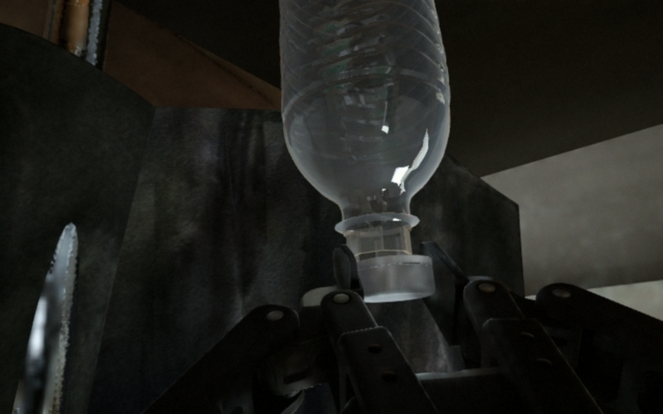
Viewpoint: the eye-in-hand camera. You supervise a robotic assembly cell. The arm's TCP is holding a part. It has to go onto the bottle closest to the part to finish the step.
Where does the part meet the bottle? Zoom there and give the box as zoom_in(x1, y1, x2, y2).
zoom_in(310, 200, 460, 350)
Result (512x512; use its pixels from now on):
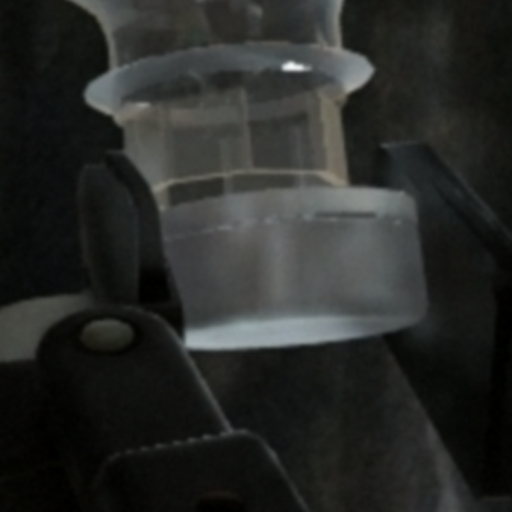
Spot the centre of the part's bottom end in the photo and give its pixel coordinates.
(274, 214)
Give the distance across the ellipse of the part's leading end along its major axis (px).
278
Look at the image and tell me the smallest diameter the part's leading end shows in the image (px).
49
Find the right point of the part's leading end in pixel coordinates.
(414, 202)
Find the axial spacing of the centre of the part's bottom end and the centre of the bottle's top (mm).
3.2
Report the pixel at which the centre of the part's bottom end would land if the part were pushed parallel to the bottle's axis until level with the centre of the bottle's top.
(271, 184)
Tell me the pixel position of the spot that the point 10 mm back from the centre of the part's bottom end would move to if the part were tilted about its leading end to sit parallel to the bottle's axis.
(285, 312)
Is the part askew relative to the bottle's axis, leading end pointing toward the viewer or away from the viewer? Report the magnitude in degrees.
0 degrees
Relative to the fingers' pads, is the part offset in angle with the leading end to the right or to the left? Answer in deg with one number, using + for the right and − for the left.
1
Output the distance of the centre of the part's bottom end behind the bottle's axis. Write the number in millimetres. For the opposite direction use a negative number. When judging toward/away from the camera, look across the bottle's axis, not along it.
-2.8
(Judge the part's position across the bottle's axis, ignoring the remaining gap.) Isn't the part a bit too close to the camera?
Yes
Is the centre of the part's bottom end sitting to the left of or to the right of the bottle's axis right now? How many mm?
3.4 mm right
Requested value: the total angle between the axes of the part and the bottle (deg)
0
